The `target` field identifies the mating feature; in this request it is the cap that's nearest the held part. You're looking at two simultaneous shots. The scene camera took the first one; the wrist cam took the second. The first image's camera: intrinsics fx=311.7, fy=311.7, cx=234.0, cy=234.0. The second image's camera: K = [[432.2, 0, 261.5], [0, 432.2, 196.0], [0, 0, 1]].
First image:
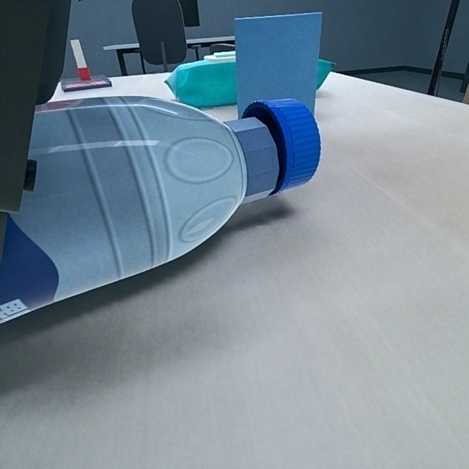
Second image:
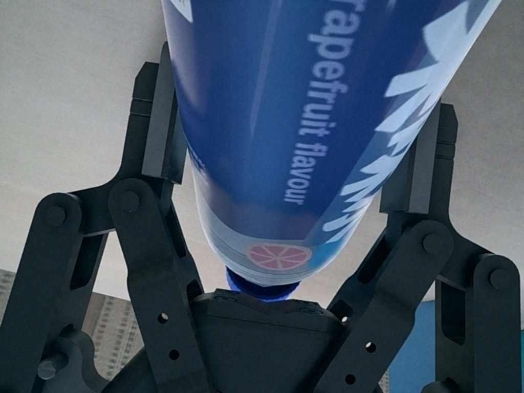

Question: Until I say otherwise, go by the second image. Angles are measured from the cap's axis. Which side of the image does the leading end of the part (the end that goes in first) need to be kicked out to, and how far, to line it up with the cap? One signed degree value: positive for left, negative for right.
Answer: 3.2°
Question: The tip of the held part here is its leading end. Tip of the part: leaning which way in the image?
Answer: Right
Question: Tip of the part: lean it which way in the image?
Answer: Left
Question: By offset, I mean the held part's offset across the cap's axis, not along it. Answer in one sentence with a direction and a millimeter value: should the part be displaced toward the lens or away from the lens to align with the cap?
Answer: It should be displaced 2.9 mm toward the lens.
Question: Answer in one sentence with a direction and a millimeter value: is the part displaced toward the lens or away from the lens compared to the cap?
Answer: It is displaced 2.9 mm away from the lens.
